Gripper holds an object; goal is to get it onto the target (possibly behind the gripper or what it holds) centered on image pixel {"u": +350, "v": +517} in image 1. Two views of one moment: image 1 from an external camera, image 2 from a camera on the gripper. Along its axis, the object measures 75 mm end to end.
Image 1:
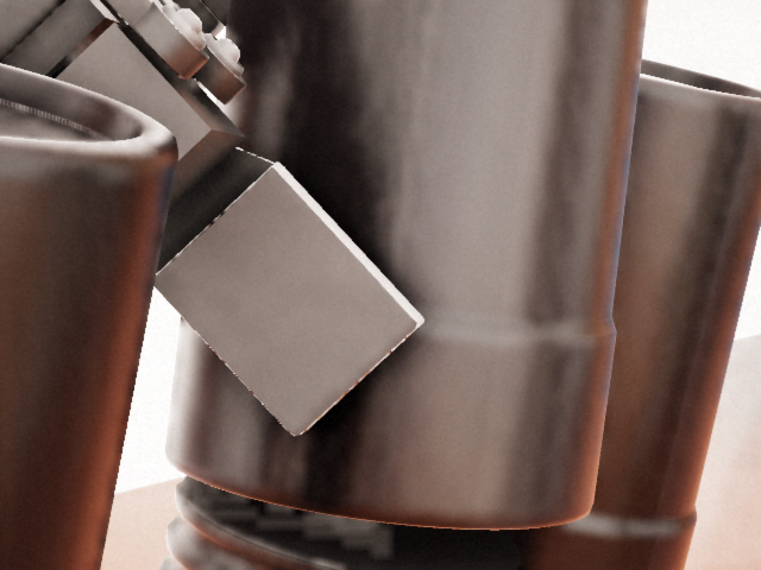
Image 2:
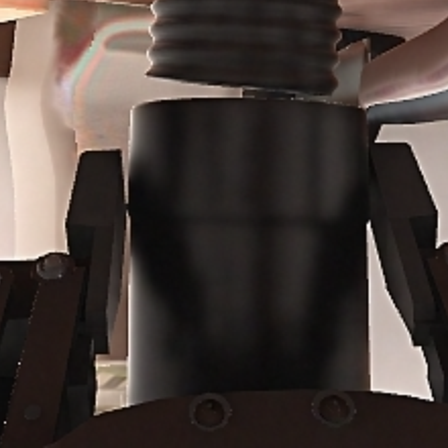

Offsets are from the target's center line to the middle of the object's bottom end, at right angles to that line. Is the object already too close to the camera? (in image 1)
No

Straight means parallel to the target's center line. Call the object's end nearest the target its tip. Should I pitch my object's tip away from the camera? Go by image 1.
Yes.

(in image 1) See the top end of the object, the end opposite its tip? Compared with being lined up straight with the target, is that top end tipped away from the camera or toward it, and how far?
Away from the camera, 4.8 degrees.
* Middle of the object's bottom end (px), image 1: (378, 481)
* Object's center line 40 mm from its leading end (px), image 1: (428, 85)
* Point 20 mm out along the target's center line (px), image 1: (394, 326)
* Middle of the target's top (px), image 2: (238, 87)
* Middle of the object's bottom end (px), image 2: (247, 109)
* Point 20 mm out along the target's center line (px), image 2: (229, 201)
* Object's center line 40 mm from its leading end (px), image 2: (248, 348)
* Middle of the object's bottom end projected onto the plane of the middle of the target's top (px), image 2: (249, 88)
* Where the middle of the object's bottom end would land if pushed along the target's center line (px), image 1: (370, 516)

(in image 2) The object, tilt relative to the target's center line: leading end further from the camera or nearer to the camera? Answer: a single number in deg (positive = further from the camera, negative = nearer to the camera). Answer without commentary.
+5.9
